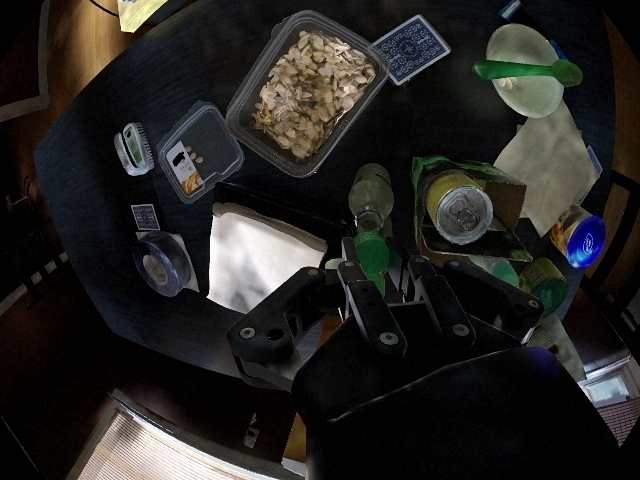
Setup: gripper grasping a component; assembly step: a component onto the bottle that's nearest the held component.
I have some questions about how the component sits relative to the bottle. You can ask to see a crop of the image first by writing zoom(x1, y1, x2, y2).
zoom(310, 170, 410, 270)
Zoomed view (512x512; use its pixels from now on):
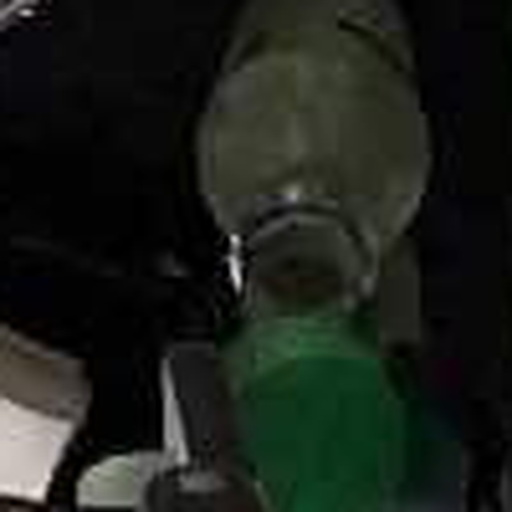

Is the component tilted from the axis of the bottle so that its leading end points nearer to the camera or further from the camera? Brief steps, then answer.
Leading end at (290, 403)
10 mm back along its center line: (304, 429)
If it were straight, that would be at (286, 441)
The difference has a component of 12.2 px nearer to the camera
At about 6.48 px/mm, that's 12.2 / 6.48 = 1.9 mm
Its tail end leans asin(1.9 / 10) = 11° that way, so its leading end points further from the camera
=> Further

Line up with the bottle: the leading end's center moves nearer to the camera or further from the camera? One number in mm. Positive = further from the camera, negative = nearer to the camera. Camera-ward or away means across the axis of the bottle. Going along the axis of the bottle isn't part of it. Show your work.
Leading end at (290, 403), bottle at (299, 303)
Gap along the axis ≈ 30.9 mm
Pushed straight on, it lands at (300, 306)
Its miss has a component of 2.1 px further from the camera
Scale that way ≈ 5.65 px/mm
Offset = 2.1 / 5.65 = 0.4 mm
=> -0.4

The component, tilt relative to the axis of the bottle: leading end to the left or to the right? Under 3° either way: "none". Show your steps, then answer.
Leading end at (290, 403)
10 mm back along its center line: (304, 429)
If it were straight, that would be at (286, 441)
The difference has a component of 16.4 px to the right
At about 7.56 px/mm, that's 16.4 / 7.56 = 2.2 mm
Its tail end leans asin(2.2 / 10) = 13° that way, so its leading end points to the left
=> Left
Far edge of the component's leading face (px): (284, 487)
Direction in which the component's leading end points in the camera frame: [-0.01, -0.31, 0.95]
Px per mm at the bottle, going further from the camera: 5.7
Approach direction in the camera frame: [0.21, -0.47, 0.86]
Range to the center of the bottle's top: 20.6 cm
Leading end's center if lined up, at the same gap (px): (289, 400)
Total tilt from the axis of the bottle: 17°
